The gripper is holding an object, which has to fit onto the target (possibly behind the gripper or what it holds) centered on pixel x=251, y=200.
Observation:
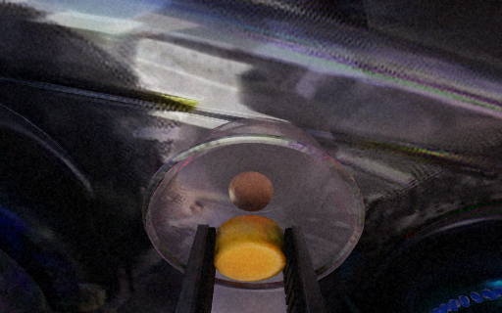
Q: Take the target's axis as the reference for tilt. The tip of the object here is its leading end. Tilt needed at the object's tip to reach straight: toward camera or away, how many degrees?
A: Away, 3°
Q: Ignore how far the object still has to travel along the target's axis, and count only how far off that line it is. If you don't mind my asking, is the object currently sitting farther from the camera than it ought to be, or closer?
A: farther
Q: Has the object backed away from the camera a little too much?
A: Yes
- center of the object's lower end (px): [250, 235]
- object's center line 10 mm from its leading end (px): [249, 255]
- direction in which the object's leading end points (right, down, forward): [0.02, -0.58, 0.82]
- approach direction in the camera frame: [0.02, -0.54, 0.84]
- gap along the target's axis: 17.0 mm
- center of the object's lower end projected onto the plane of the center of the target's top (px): [250, 209]
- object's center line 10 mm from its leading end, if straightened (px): [249, 254]
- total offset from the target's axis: 6.9 mm
